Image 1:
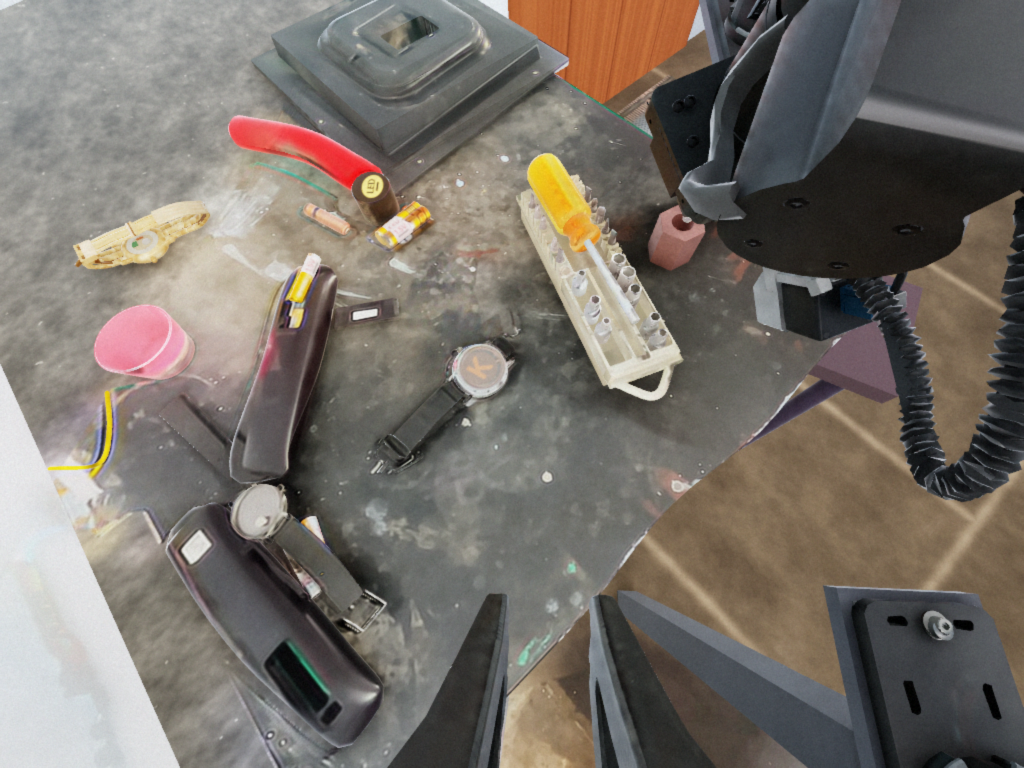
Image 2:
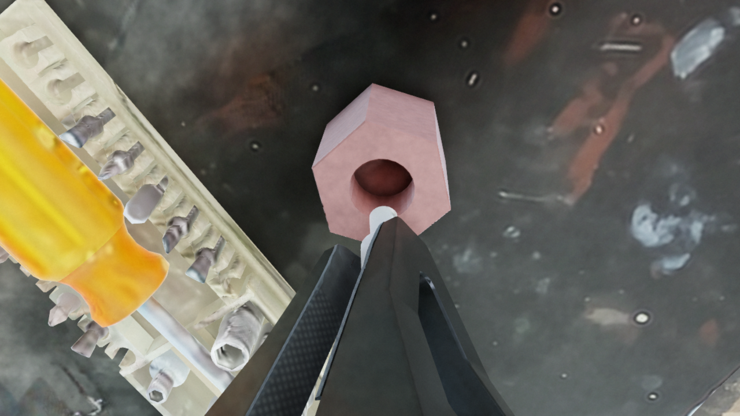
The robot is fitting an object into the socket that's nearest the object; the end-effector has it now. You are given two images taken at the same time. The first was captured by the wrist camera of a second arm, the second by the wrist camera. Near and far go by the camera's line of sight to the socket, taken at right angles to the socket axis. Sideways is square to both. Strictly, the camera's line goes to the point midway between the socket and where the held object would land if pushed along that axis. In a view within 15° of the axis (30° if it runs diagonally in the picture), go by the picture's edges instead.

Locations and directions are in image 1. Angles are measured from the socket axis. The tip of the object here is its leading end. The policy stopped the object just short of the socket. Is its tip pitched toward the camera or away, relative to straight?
Its tip is pitched away from the camera.
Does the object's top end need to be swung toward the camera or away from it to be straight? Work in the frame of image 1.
The top end needs to be swung away from the camera.
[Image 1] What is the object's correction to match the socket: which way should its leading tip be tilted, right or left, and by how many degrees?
Right, 8 degrees
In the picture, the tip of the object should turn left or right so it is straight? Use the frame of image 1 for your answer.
right
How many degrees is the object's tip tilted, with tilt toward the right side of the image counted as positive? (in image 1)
-8°
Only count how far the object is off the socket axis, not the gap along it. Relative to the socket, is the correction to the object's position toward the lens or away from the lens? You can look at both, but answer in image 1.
Away from the lens
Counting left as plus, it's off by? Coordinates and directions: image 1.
-1.5 mm
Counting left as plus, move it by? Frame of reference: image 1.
1.5 mm
